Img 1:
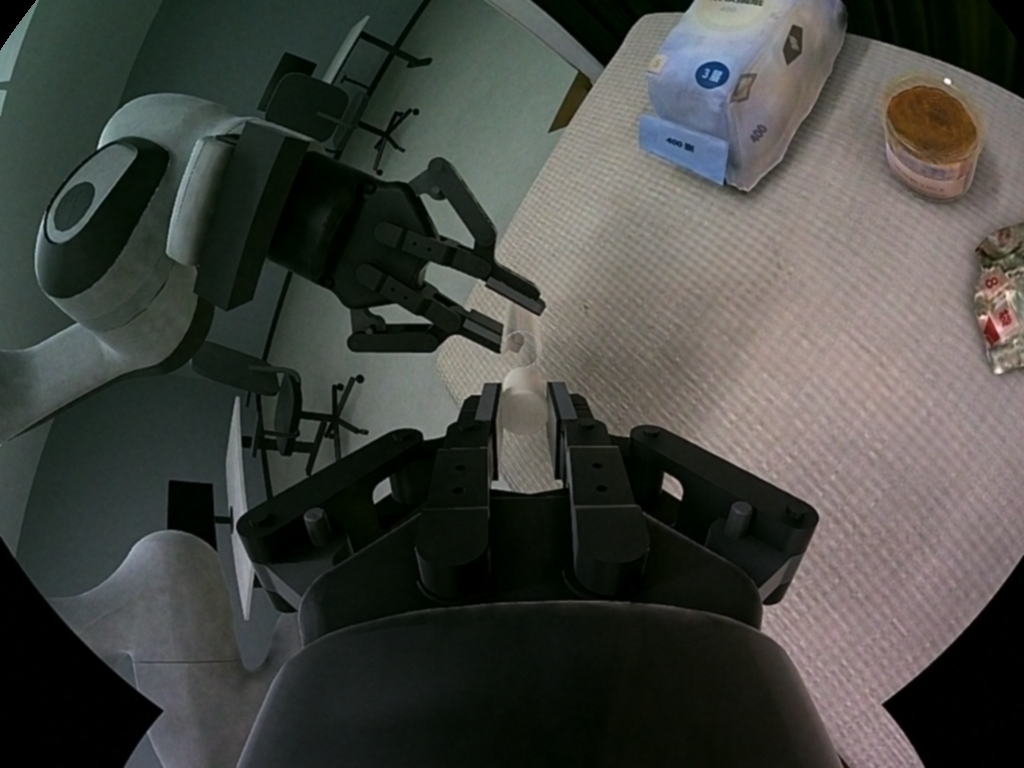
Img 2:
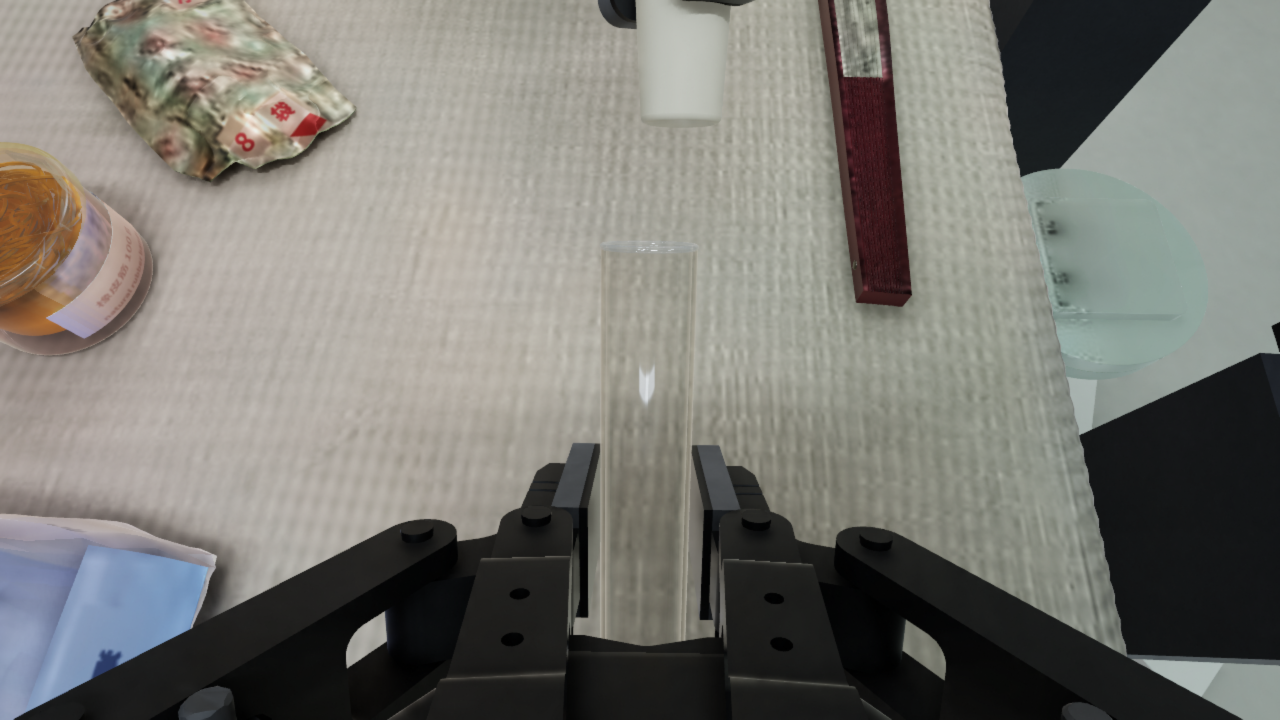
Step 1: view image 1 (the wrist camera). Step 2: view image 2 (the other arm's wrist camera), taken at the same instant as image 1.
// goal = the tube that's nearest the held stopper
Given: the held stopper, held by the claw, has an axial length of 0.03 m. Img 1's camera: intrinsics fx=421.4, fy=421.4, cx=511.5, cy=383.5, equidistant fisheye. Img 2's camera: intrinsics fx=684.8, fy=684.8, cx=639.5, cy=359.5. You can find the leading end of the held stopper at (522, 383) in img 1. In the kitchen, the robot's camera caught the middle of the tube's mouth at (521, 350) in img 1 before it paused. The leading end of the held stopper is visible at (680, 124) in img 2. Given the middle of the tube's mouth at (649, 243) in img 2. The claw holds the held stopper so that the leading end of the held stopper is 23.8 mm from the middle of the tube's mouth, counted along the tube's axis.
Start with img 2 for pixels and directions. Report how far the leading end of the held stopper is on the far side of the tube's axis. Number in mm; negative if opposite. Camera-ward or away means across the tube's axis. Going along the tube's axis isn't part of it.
4

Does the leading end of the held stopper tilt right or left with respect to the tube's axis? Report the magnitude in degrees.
0 deg
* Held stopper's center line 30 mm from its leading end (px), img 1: (523, 414)
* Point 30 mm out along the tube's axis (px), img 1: (521, 373)
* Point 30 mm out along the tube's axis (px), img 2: (652, 87)
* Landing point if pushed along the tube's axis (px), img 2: (677, 242)
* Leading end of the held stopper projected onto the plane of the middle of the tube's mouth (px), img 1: (522, 364)
